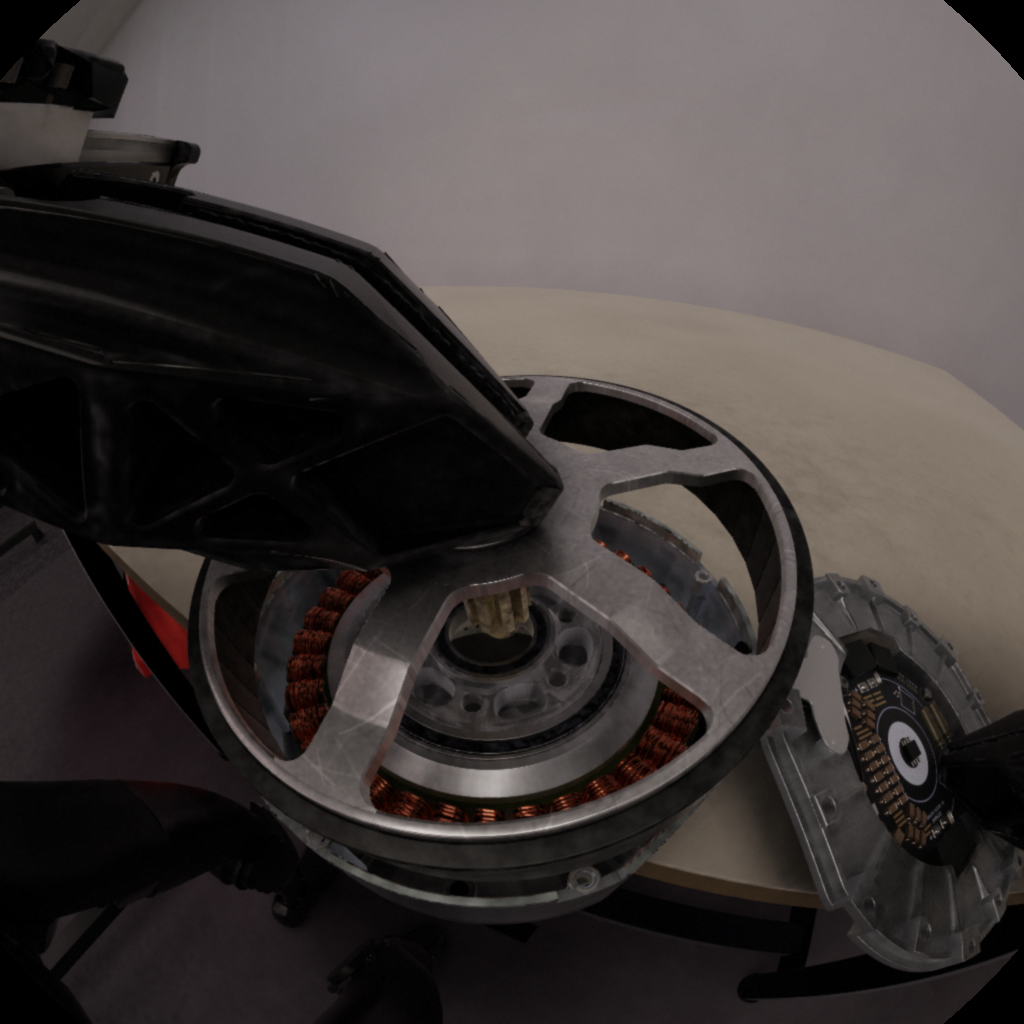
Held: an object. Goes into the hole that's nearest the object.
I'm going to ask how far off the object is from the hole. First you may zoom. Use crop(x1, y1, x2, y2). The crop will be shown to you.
crop(350, 430, 620, 700)
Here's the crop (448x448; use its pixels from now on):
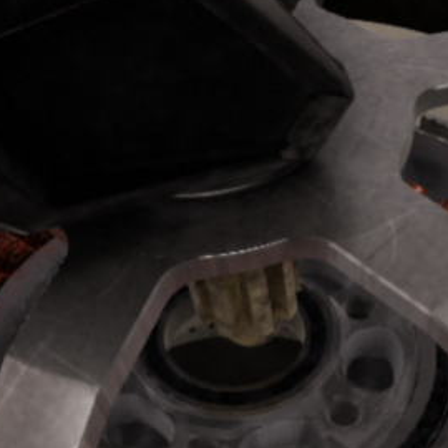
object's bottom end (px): (252, 322)
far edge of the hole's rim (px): (232, 281)
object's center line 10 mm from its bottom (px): (240, 260)
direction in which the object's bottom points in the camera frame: [0.10, 0.76, 0.65]
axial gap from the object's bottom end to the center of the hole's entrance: 2.8 mm
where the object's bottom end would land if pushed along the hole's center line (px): (253, 339)
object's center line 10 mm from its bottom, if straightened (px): (250, 250)
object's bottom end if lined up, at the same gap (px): (233, 312)

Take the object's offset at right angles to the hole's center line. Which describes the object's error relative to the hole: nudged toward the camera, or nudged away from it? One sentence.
It's nudged toward the camera.

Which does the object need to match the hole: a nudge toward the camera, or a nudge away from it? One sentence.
It needs a nudge away from the camera.

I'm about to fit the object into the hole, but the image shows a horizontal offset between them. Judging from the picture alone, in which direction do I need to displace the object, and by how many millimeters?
Left, 2.0 mm.

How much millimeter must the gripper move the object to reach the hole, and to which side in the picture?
2.0 mm to the left

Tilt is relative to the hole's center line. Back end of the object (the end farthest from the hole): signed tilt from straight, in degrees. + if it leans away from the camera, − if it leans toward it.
-6.6°

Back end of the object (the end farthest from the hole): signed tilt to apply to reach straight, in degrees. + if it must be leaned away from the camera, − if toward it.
6.6°
